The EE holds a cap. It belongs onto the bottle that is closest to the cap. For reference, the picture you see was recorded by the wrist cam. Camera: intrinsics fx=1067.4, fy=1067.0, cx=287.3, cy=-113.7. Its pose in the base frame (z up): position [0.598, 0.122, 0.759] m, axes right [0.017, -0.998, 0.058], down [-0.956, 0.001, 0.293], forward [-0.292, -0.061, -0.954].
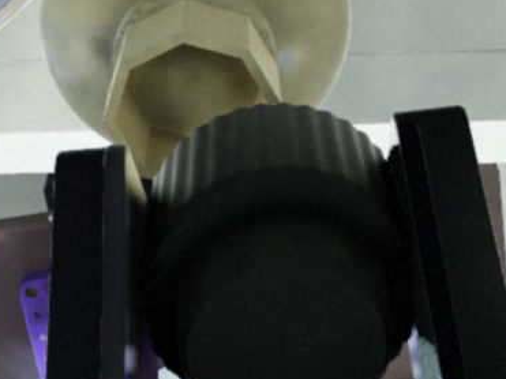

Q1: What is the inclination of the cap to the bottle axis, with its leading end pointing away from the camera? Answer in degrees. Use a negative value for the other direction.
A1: 2

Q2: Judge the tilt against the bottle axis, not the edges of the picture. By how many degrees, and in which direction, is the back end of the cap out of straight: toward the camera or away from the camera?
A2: 2°, toward the camera

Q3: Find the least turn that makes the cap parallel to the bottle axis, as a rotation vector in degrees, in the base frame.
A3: [0, -2, 0]

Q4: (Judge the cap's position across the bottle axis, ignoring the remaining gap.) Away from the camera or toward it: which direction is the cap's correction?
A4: Toward the camera.

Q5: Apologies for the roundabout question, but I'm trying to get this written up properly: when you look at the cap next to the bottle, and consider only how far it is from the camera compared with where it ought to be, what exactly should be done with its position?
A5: Move it closer to the camera

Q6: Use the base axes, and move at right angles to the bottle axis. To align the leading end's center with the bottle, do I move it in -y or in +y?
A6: +y

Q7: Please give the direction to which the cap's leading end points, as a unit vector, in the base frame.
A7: [-0.03, 0.00, -1.00]
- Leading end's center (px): x=274, y=217
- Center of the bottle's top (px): x=191, y=114
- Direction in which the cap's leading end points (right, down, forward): [-0.06, -0.26, 0.96]
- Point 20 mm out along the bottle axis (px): x=186, y=207
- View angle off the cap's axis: 33 degrees

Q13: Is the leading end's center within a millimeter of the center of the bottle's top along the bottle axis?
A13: No
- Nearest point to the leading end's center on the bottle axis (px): x=185, y=213
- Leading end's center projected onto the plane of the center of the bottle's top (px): x=266, y=118
